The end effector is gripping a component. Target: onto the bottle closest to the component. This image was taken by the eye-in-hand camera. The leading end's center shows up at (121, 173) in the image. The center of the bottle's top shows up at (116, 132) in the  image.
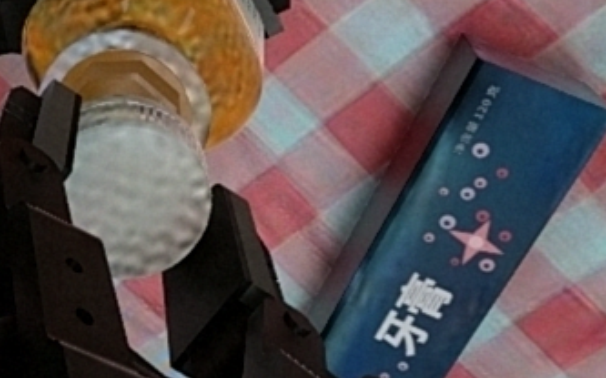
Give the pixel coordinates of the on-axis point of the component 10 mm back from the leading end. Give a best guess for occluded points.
(121, 195)
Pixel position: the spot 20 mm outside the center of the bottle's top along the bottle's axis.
(103, 170)
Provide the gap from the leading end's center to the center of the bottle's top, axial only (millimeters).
17.3 mm
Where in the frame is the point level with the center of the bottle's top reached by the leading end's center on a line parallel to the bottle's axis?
(130, 139)
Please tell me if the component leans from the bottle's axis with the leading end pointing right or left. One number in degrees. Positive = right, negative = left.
-8
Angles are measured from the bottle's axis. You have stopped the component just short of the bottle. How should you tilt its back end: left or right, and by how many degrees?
Left, 8°
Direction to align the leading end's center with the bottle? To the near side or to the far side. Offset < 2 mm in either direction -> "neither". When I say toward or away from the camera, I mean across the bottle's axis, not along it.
neither
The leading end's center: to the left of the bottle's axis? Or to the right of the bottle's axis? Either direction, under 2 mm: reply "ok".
right
